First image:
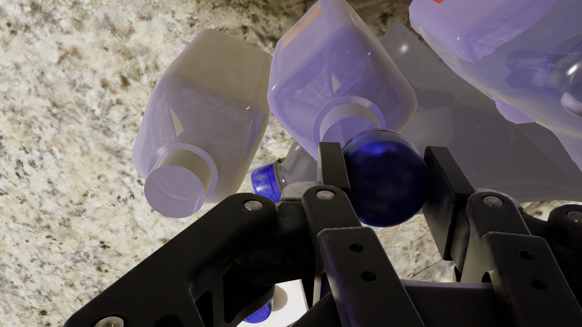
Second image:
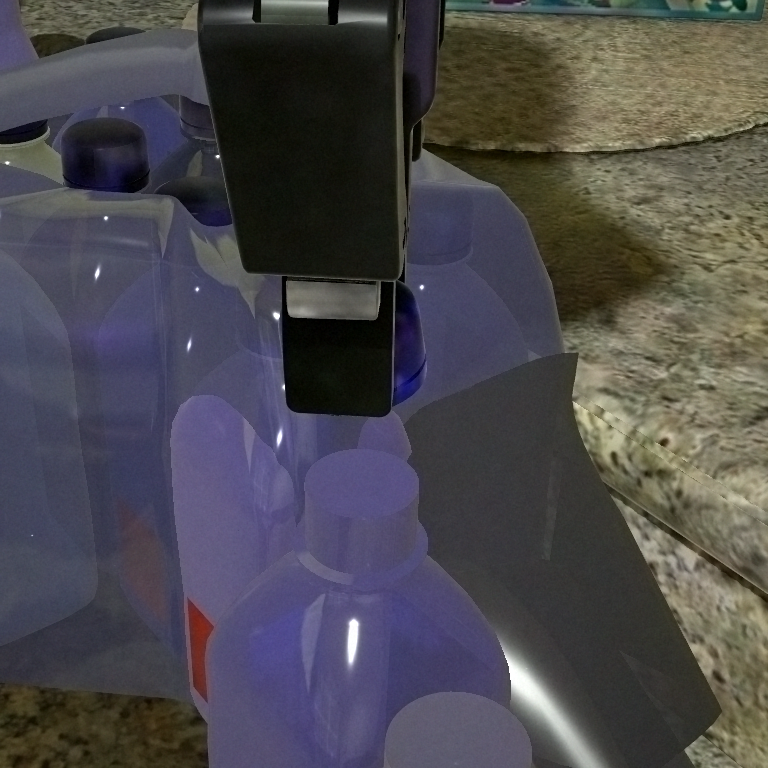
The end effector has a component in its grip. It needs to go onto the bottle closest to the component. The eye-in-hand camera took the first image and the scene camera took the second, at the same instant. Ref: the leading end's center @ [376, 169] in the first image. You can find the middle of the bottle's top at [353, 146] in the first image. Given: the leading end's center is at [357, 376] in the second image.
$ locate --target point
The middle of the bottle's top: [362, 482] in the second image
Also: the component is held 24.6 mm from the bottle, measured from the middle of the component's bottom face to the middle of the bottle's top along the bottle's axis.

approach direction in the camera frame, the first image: [0.01, -0.44, 0.90]

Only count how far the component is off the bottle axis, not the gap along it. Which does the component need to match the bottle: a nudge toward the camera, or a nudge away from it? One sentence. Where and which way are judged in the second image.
It needs a nudge toward the camera.

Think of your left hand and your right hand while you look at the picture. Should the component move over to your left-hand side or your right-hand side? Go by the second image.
It should move over to the right-hand side.

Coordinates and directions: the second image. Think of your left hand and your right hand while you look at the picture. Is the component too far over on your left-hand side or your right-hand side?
It's too far over on the left-hand side.
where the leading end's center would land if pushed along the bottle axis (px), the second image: [354, 467]
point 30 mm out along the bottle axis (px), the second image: [366, 369]
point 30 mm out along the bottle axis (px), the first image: [362, 182]

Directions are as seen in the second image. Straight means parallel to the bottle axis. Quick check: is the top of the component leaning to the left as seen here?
Yes.

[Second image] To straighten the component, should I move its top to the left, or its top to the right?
Top to the right
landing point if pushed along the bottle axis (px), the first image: [367, 142]
